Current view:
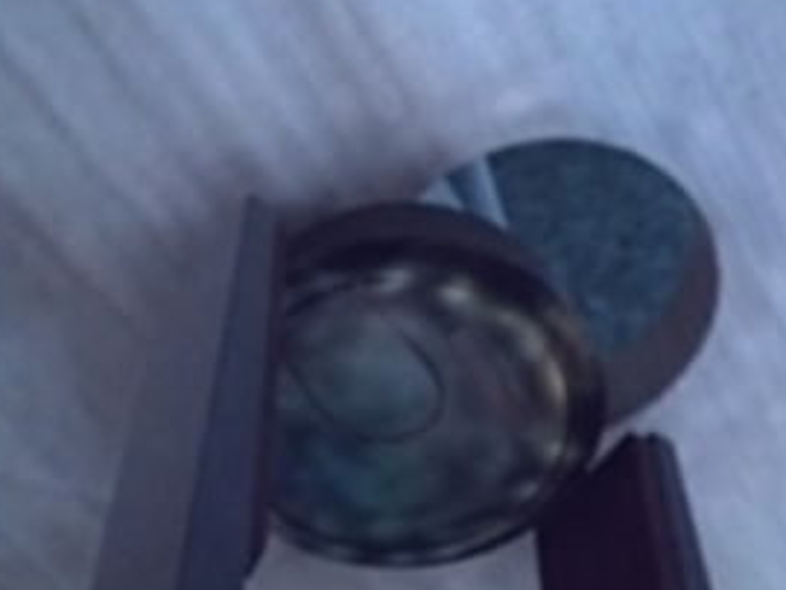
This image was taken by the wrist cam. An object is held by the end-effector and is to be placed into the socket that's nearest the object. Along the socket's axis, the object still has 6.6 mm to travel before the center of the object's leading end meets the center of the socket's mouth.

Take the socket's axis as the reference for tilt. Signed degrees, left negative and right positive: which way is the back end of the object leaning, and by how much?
-5°
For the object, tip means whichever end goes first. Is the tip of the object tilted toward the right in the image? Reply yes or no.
yes
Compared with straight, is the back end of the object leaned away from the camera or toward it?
Away from the camera
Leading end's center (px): (402, 347)
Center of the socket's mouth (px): (546, 301)
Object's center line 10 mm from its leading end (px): (403, 395)
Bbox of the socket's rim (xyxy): [373, 141, 717, 445]
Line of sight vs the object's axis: 35 degrees
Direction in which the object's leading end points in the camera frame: [-0.01, -0.62, 0.79]
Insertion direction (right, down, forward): [-0.08, -0.55, 0.83]
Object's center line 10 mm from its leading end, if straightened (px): (409, 389)
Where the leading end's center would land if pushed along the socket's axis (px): (397, 320)
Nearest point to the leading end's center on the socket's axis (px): (554, 327)
